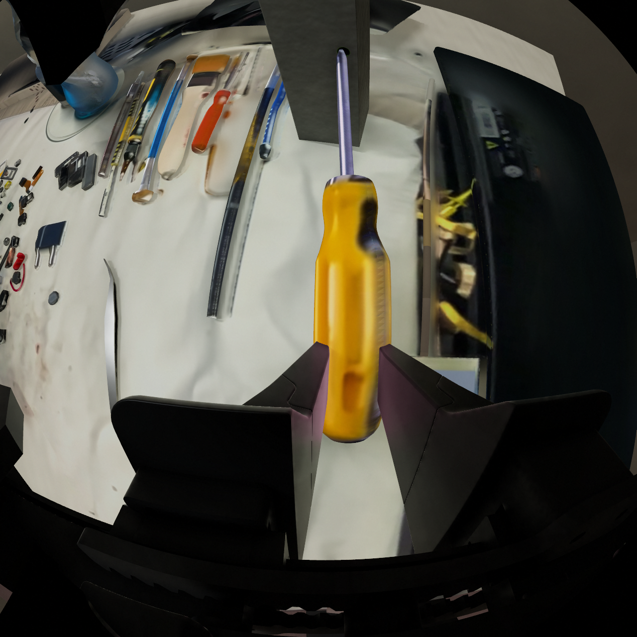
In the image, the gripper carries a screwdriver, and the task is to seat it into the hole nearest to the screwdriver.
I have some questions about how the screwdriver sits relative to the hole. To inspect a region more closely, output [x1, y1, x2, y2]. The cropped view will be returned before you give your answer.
[280, 20, 380, 120]
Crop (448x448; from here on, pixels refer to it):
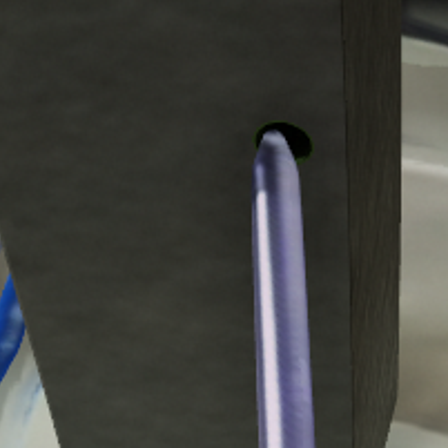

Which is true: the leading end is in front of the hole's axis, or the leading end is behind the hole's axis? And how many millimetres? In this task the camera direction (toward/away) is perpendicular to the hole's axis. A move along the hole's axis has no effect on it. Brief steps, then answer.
Leading end at (273, 136), hole at (283, 143)
Gap along the axis ≈ 5.3 mm
Pushed straight in, it lands at (282, 114)
Its miss has a component of 27.7 px toward the viewer
Scale that way ≈ 6.3 px/mm
Offset = 27.7 / 6.3 = 4.4 mm
=> 4.4 mm in front

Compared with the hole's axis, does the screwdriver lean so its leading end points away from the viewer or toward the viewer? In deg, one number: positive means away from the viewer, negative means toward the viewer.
-2
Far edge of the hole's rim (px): (275, 162)
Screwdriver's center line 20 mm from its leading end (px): (279, 248)
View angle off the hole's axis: 36 degrees
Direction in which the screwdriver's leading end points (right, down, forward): [0.00, -1.00, 0.00]
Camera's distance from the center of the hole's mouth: 18.2 cm
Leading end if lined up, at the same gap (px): (274, 166)
